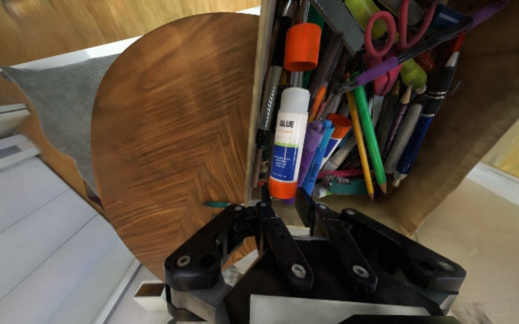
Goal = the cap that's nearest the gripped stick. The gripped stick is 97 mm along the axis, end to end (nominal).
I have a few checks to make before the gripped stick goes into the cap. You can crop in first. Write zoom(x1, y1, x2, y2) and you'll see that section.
zoom(210, 50, 400, 240)
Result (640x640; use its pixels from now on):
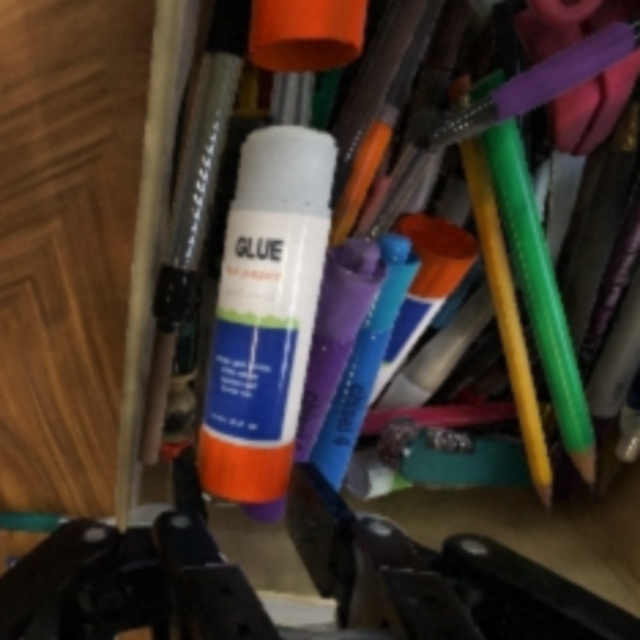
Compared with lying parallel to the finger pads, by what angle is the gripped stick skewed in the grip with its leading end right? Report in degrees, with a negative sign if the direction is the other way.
1
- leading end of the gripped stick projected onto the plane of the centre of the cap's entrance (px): (297, 53)
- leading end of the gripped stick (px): (290, 136)
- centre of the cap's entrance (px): (303, 56)
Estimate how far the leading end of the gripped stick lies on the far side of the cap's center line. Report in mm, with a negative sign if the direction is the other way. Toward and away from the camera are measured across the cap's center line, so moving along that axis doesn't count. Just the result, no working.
-3
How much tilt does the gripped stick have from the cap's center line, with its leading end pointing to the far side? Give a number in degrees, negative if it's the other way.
3
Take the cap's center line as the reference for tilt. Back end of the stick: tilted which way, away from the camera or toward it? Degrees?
Toward the camera, 3°
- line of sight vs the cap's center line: 73°
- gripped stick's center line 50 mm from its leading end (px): (266, 329)
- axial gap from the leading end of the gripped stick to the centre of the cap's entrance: 19 mm
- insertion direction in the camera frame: [0.03, -0.97, -0.24]
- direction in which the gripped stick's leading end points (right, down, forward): [0.09, -0.98, -0.20]
